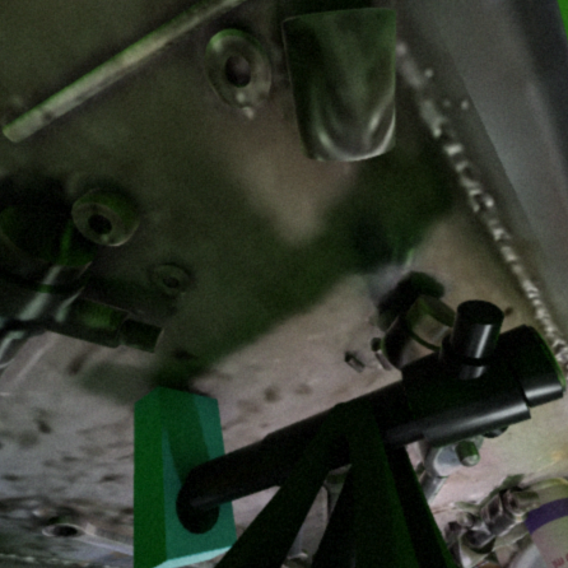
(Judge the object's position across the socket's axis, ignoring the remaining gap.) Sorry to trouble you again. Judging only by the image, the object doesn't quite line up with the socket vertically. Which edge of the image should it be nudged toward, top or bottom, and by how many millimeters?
Bottom, 6.7 mm

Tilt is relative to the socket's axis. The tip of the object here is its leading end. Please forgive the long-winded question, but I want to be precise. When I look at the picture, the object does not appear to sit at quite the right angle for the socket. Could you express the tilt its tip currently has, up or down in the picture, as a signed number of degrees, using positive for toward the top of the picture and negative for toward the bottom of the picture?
+7°

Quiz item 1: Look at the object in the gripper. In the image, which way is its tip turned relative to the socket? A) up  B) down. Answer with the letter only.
A

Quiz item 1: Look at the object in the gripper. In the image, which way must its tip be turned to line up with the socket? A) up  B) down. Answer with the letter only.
B

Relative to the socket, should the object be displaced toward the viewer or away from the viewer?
Toward the viewer

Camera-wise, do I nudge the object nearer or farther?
nearer

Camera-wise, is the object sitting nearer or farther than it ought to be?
farther
